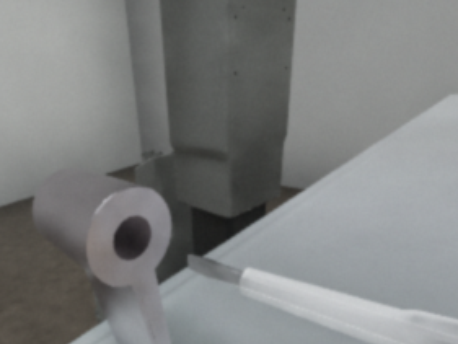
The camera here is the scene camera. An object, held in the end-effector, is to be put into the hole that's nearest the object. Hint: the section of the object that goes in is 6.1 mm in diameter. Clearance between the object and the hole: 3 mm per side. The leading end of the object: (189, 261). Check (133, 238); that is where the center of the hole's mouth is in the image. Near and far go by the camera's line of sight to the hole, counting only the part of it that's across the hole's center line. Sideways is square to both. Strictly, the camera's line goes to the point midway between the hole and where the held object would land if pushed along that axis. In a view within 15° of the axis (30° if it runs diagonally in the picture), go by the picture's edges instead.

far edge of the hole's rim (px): (148, 245)
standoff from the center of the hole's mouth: 13.0 mm
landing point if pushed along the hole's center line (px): (156, 245)
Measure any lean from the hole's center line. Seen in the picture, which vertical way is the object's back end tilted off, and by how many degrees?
Up, 6.1°
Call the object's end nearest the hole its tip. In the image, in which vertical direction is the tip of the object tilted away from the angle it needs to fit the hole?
Down
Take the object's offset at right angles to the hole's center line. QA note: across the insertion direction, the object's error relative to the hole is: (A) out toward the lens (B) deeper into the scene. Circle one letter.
B
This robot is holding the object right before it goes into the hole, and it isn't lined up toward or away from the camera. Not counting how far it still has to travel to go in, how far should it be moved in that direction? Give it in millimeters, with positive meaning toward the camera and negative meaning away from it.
+8.7 mm
